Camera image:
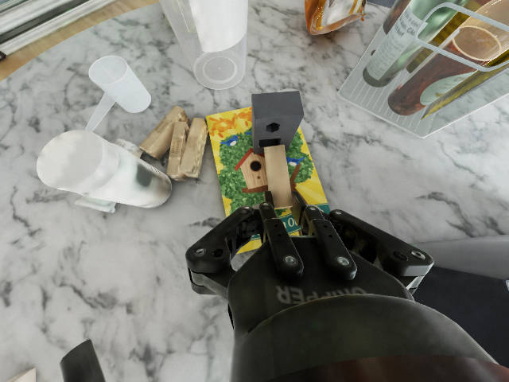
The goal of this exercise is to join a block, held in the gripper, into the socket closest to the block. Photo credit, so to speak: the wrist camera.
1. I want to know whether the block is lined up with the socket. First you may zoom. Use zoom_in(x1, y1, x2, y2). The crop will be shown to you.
zoom_in(200, 120, 300, 220)
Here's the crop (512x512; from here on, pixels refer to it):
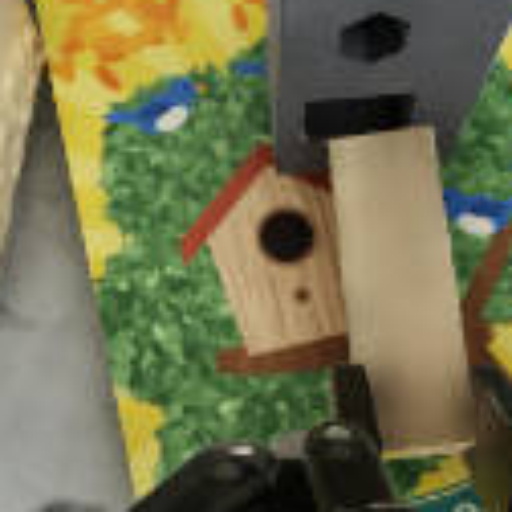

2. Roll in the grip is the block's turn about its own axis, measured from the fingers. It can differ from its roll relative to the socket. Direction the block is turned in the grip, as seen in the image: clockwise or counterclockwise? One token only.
counterclockwise

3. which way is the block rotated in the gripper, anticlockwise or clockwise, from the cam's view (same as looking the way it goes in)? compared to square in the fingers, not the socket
anticlockwise

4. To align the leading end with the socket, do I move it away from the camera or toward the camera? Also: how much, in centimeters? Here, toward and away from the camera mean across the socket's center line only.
Toward, 0.85 cm

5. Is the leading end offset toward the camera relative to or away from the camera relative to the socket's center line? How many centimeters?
Away, 0.85 cm

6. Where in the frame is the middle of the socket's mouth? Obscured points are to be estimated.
(357, 116)

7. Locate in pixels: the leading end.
(379, 147)

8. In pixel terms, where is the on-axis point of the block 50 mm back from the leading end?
(406, 344)

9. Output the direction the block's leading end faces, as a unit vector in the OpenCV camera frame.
[-0.09, -0.96, 0.26]

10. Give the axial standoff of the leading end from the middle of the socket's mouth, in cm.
0.43 cm
